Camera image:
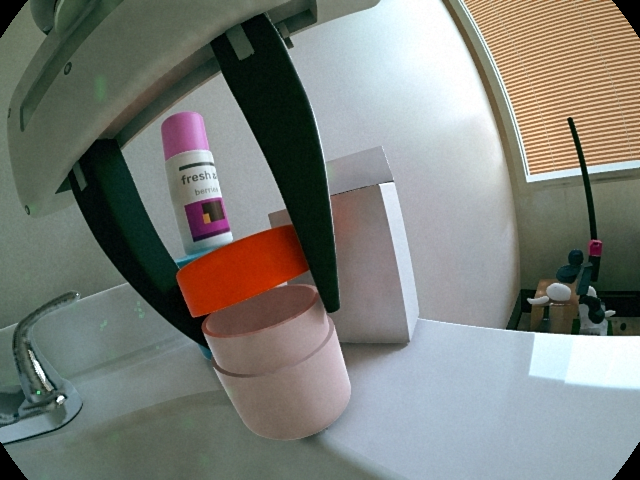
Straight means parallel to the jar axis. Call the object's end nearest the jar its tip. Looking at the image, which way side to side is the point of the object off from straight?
Right
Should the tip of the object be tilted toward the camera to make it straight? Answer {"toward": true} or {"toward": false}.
{"toward": false}
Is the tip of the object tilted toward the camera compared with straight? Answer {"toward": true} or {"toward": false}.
{"toward": true}
